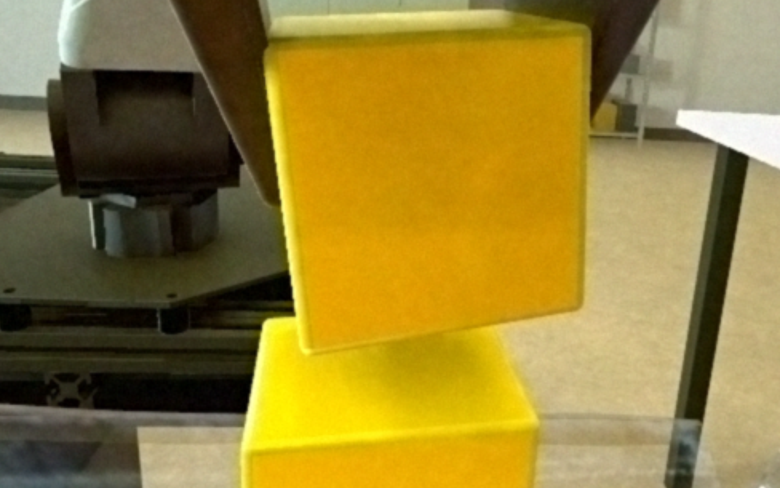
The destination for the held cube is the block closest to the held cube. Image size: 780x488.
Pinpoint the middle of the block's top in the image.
(388, 362)
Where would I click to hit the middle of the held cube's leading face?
(426, 274)
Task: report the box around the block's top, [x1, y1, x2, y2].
[233, 305, 548, 452]
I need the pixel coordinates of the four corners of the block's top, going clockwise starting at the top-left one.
(262, 314), (486, 305), (548, 423), (233, 452)
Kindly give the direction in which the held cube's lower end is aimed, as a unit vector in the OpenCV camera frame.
[0.02, 0.94, 0.33]
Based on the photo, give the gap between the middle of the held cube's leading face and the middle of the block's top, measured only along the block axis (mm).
10.6 mm
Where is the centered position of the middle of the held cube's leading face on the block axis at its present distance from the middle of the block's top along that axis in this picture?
(390, 280)
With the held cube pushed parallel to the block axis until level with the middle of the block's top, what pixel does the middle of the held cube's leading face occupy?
(423, 354)
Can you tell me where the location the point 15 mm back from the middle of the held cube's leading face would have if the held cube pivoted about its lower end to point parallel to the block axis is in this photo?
(431, 151)
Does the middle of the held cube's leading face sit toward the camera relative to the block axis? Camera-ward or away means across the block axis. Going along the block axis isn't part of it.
No
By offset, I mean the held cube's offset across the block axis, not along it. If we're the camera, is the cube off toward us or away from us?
away from us
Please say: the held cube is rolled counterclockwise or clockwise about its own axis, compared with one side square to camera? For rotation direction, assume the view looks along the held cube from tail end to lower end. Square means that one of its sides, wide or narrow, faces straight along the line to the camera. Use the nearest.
Counterclockwise
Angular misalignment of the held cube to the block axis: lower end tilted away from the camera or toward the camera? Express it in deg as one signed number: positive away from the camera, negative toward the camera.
3
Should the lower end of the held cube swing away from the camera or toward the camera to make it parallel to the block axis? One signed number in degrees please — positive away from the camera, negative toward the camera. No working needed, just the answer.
-3
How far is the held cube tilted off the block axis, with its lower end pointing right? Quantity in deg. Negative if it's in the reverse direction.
5
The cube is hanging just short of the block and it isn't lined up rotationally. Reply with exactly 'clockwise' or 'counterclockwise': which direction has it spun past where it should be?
counterclockwise
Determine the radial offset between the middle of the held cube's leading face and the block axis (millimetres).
4.6 mm
